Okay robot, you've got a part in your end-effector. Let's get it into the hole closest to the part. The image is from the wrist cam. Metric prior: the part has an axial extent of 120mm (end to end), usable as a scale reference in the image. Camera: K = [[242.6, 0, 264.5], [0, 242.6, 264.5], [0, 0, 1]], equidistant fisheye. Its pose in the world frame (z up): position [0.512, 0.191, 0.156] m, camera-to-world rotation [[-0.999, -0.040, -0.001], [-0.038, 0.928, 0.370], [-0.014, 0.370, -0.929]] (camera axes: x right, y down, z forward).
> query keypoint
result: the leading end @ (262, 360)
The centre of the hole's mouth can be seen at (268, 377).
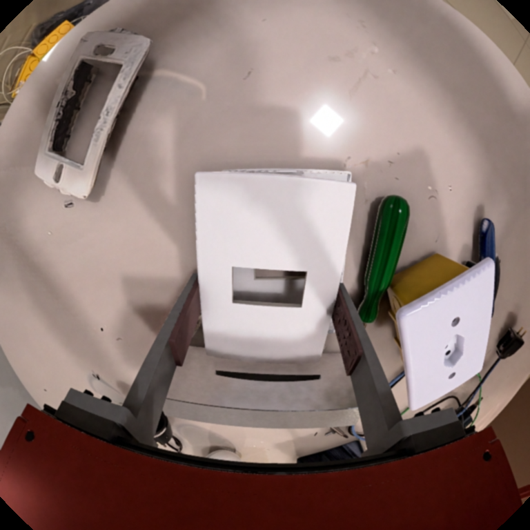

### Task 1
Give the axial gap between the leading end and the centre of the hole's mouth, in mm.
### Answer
20.5 mm
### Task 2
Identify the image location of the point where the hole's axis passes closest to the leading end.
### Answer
(269, 358)
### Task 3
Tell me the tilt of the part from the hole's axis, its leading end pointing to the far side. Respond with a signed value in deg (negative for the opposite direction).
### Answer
3
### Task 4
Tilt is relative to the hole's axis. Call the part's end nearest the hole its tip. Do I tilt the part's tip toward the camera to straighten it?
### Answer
Yes.
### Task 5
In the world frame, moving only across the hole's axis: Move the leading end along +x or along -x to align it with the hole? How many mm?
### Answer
-x, 4.6 mm
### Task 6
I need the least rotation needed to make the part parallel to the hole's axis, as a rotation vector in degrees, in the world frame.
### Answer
[3, 0, 1]
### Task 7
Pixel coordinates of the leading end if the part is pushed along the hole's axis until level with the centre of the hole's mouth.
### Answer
(261, 379)
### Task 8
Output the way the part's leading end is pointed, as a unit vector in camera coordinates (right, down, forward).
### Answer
[-0.06, 0.91, 0.41]
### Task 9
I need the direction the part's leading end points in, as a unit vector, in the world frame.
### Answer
[0.02, 1.00, -0.05]
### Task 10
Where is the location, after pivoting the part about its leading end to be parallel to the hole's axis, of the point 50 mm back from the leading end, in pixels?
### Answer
(265, 298)
